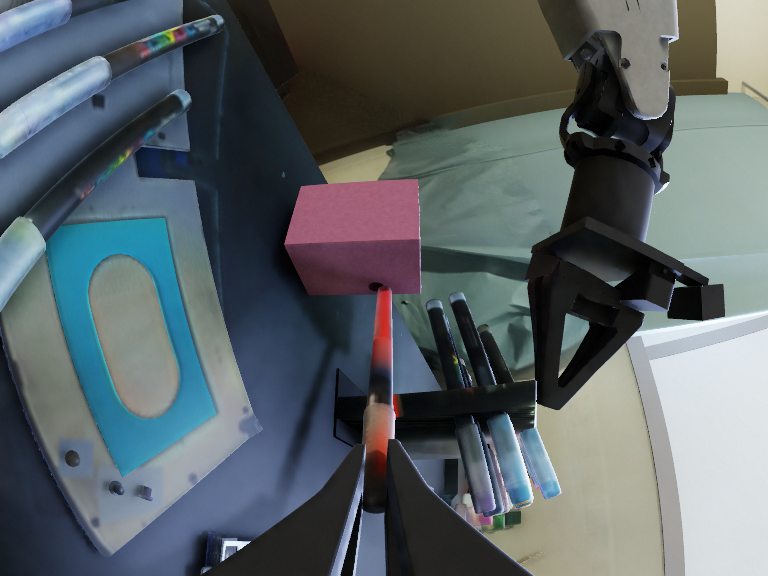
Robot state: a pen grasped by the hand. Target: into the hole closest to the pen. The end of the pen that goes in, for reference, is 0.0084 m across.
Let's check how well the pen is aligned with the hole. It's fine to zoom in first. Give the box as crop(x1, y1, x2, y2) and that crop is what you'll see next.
crop(340, 250, 440, 350)
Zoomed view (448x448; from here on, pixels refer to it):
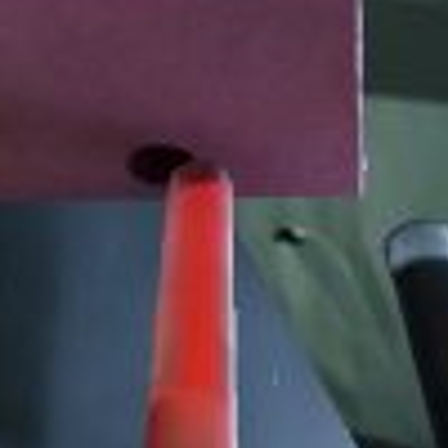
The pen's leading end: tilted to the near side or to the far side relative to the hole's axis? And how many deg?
Far side, 27°
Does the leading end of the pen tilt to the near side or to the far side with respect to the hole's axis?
Far side
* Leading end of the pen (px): [200, 179]
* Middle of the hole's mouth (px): [162, 165]
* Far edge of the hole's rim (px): [161, 186]
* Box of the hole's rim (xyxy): [125, 145, 199, 185]
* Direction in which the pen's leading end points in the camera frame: [0.02, -0.49, 0.87]
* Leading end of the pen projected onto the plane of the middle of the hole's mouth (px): [200, 169]
